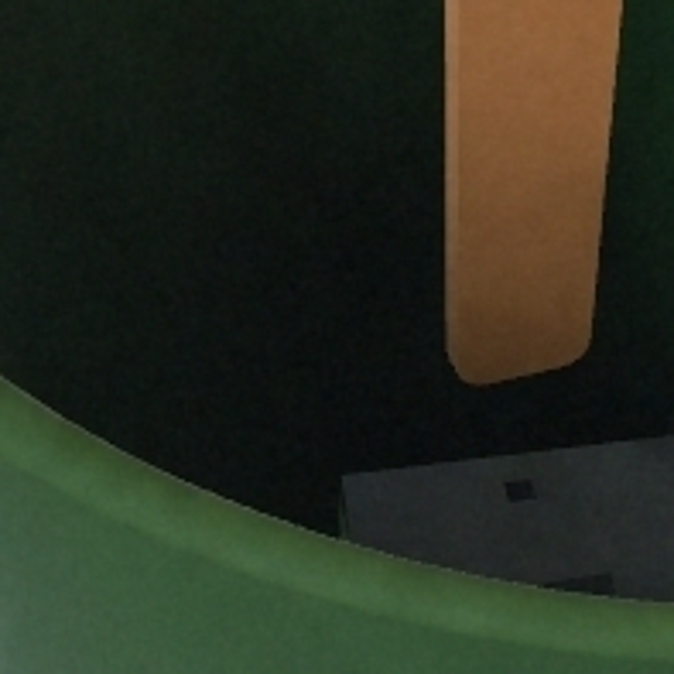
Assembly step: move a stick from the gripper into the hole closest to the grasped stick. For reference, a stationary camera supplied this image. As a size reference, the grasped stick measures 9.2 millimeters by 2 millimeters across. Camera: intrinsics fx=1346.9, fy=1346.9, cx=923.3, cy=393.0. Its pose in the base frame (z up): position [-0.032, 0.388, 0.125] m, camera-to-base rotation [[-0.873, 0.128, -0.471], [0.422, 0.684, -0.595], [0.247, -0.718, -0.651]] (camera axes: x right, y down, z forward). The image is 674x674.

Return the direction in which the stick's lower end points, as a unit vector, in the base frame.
[-0.02, 0.00, -1.00]
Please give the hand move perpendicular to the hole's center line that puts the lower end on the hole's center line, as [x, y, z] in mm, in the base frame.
[-3.4, 1.5, 0.0]
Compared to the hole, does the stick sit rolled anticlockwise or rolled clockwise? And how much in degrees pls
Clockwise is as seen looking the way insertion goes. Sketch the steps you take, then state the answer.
Across its lower end, its midline runs from [453, 380] to [581, 351]
Matched to the hole, that would run from [450, 372] to [584, 358]
So it's rolled about 10° anticlockwise
Final answer: 10 degrees anticlockwise
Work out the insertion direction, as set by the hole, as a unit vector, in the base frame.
[0.00, 0.00, -1.00]
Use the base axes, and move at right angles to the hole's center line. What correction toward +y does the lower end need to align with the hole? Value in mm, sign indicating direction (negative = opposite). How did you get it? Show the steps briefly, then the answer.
Move to the right ≈ 3.7 mm, along [-0.95, 0.30, 0.00]
Move further from the camera ≈ -0.3 mm, along [-0.30, -0.95, 0.00]
y: 3.7 × 0.3 + -0.3 × -0.95 = 1.4 mm
Final answer: 1.4
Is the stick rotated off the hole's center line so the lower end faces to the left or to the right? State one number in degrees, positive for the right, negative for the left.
1
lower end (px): [518, 365]
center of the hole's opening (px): [550, 598]
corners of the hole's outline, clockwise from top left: [479, 593], [609, 572], [619, 603], [487, 626]
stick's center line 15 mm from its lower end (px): [527, 187]
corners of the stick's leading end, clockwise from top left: [448, 370], [575, 342], [587, 360], [458, 390]
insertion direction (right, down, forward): [-0.25, 0.72, 0.65]
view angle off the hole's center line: 38 degrees
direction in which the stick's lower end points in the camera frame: [-0.23, 0.71, 0.66]
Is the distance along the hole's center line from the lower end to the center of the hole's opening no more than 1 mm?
no
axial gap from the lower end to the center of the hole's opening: 25.1 mm
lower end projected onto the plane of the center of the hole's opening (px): [503, 593]
